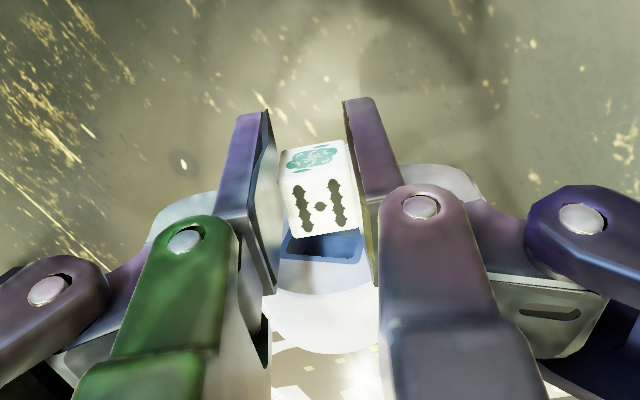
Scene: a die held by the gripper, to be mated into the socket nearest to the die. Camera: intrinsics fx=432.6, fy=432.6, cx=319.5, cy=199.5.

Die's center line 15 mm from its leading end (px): (313, 161)
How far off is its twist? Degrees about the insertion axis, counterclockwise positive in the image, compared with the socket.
+18.3
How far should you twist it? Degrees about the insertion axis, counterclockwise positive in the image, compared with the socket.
-18.3
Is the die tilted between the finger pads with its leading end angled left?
No
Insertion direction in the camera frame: [0.16, 0.79, 0.60]
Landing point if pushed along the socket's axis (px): (328, 231)
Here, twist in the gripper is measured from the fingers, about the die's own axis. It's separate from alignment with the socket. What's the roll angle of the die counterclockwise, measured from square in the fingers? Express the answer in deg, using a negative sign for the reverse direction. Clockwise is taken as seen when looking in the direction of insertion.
1.0
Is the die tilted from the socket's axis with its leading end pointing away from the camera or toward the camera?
Toward
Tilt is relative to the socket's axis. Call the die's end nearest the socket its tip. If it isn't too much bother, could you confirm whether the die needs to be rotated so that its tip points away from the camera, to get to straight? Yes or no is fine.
Yes
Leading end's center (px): (325, 215)
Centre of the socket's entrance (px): (326, 231)
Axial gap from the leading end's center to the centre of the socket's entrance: 0.005 m
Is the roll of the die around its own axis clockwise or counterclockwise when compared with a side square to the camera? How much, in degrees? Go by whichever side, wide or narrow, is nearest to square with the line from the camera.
Clockwise, 4.4°
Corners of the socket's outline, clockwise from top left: (304, 208), (366, 211), (352, 259), (283, 253)
